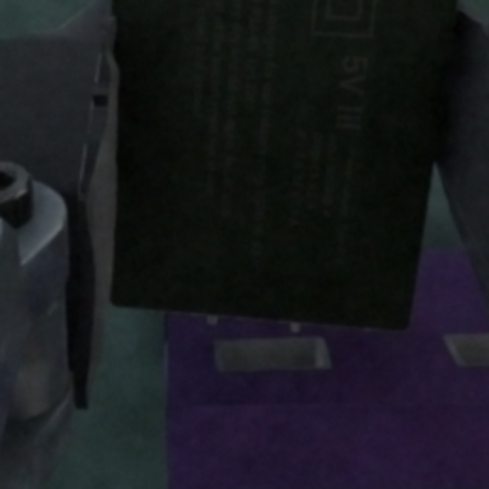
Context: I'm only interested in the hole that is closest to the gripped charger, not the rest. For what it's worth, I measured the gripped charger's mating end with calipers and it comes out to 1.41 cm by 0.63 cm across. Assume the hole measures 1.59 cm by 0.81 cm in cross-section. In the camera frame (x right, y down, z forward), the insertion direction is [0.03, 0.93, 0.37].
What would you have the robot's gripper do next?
Tilt the gripped charger's back end 3° left, pivoting on its leading end. Roll it 7° counterclockwise, as seen from its back end. Shift the gripped charger 3 mm right and 3 mm to the far side. Then slide it straight in.
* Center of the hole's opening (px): [271, 353]
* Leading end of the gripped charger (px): [253, 319]
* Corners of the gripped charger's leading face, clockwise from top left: [209, 305], [299, 313], [299, 334], [206, 326]
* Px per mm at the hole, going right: 6.3
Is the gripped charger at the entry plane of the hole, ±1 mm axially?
No
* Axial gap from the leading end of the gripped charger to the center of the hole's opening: 8 mm
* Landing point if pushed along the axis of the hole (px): [253, 362]
